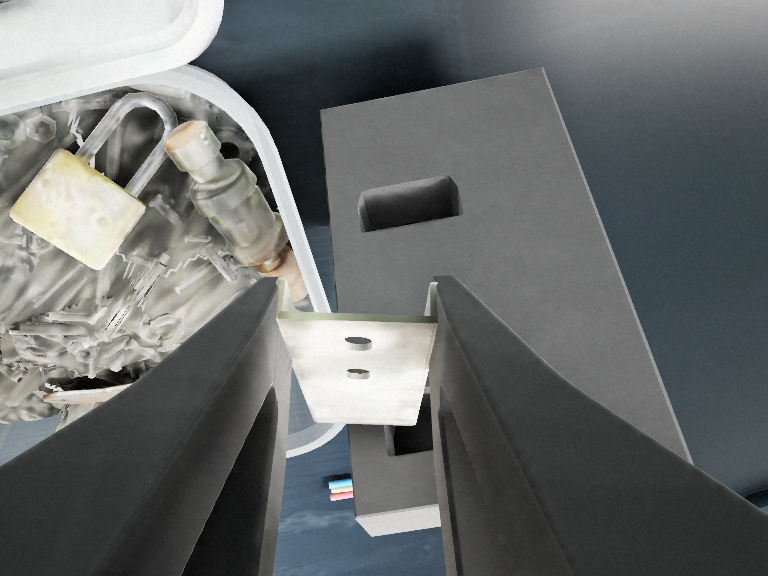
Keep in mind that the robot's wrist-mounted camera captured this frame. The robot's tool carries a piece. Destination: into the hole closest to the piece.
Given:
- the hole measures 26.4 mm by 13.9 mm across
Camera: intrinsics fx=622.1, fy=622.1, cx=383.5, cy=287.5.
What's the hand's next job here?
Swing the piece's back end 7° to the left and 8° further from the camera, pivoting on its leading end. Turn it 9° anticlockwise, as seen from its back end. Shift the piece 15.1 mm to the right and 4.8 mm nearer to the camera. Then push it straight in.
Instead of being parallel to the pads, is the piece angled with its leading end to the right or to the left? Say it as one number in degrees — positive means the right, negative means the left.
0
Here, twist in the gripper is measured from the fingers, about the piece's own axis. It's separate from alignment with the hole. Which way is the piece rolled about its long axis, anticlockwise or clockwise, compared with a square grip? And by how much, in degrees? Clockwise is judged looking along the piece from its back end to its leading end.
3° clockwise
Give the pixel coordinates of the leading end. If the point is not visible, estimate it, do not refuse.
x=365, y=405
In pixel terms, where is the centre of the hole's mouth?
x=445, y=414
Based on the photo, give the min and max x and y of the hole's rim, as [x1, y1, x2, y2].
[382, 377, 512, 456]
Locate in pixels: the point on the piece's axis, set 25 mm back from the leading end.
x=362, y=367
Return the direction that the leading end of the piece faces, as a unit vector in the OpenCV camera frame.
[-0.01, 0.43, 0.90]
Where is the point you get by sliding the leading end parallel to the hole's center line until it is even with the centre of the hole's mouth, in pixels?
x=371, y=416
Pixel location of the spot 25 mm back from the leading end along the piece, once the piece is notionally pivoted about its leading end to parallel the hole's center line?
x=341, y=353
